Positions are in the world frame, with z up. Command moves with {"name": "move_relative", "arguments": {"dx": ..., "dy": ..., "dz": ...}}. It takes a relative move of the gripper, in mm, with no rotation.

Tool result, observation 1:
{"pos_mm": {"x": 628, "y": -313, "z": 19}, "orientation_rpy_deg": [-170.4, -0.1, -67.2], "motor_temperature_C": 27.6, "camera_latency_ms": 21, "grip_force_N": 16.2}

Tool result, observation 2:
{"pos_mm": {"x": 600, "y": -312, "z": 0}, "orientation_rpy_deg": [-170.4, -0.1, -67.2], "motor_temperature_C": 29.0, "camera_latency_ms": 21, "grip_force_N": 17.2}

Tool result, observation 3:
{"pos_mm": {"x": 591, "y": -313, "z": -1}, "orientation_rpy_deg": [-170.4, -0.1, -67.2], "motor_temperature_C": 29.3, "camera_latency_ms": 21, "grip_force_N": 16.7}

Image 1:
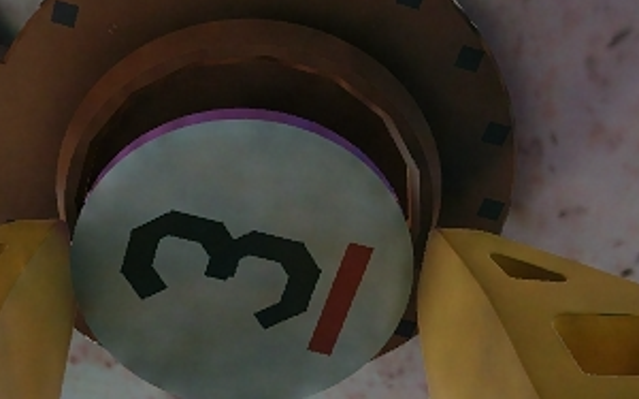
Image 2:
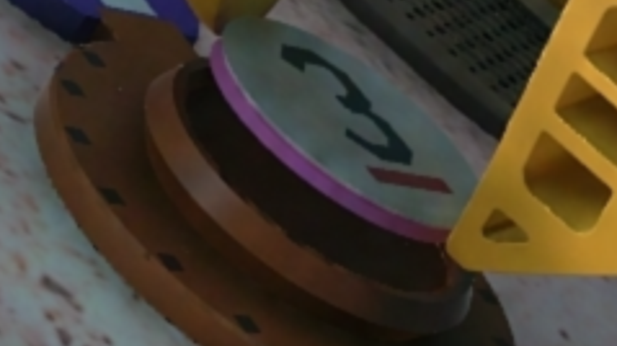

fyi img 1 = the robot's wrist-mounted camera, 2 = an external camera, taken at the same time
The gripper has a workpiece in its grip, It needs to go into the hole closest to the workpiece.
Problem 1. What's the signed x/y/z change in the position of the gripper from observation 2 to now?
{"x": -9, "y": -1, "z": -1}
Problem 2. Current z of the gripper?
-1 mm
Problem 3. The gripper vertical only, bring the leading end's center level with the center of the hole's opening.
{"name": "move_relative", "arguments": {"dx": 0, "dy": 0, "dz": -6}}
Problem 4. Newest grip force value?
16.7 N
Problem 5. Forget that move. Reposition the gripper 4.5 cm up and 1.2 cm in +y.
{"name": "move_relative", "arguments": {"dx": 0, "dy": 12, "dz": 45}}
